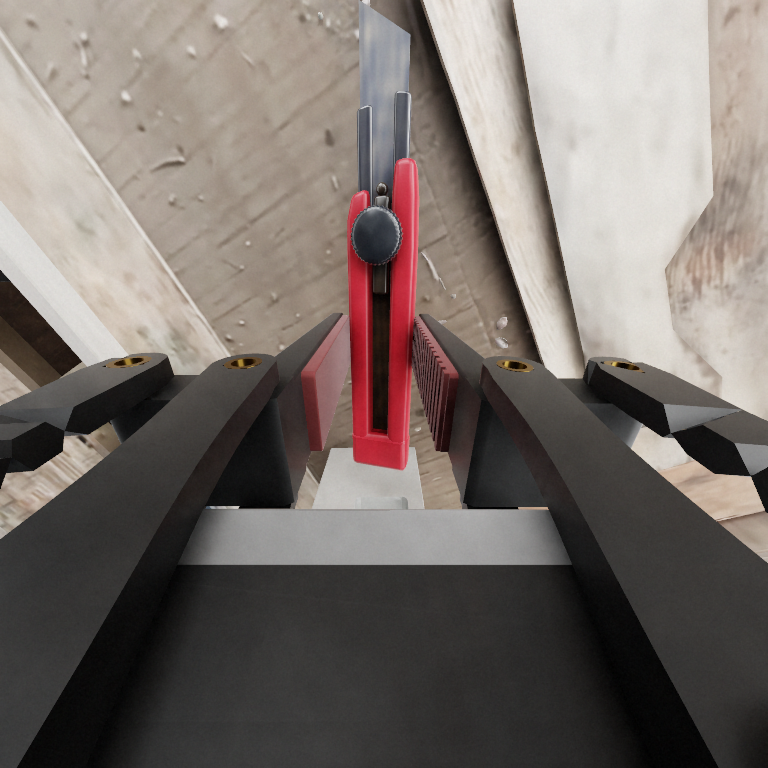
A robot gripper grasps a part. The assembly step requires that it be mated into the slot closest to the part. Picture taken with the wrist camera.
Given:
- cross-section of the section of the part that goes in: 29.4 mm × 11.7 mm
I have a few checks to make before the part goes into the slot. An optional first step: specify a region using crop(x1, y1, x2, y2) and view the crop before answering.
crop(240, 270, 560, 590)
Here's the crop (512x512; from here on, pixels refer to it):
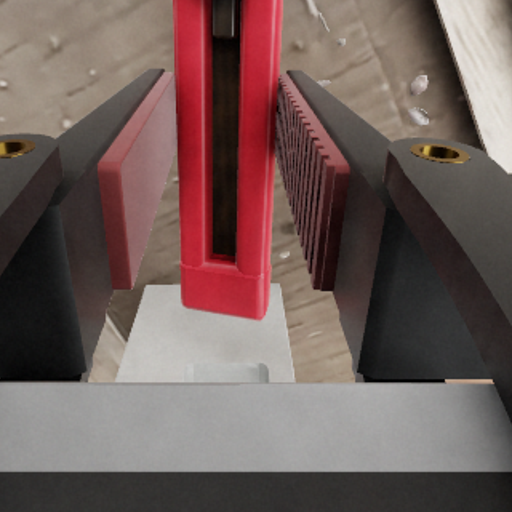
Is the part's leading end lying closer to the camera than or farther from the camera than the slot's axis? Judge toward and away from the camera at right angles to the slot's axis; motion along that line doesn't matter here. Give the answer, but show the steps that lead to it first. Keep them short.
Leading end at (224, 308), slot at (225, 376)
Gap along the axis ≈ 25.6 mm
Pushed straight in, it lands at (226, 366)
Its miss has a component of 10.3 px farther from the camera
Scale that way ≈ 2.18 px/mm
Offset = 10.3 / 2.18 = 4.7 mm
Answer: Farther
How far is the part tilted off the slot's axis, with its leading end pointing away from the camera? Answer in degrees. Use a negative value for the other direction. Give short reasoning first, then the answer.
If it were straight, the part would be seen about 52° from end-on
It's seen about 54° from end-on
Its back end leans 54 - 52 = 2° farther from the camera, so its leading end points closer to the camera
Answer: -2
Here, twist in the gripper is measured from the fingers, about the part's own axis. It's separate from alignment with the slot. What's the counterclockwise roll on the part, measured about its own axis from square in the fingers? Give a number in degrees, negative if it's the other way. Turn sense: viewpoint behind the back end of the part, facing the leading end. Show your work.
Across its leading end, its midline runs from (185, 301) to (265, 315)
Square in the fingers, that would run from (182, 308) to (266, 308)
So it's rolled about 16° clockwise
Answer: -16
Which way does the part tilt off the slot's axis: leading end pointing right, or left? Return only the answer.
Left
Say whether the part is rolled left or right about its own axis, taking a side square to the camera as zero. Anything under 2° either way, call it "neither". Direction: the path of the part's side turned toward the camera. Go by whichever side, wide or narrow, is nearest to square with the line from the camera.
Left
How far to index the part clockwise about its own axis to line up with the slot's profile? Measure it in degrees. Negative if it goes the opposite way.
-15
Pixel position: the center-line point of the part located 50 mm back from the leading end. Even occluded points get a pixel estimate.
(225, 168)
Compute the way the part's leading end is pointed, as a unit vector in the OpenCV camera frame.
[-0.01, 0.94, 0.34]
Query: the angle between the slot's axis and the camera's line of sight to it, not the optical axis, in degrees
44°
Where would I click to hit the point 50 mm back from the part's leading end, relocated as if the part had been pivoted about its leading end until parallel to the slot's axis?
(220, 170)
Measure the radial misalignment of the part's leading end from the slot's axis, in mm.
4.8 mm
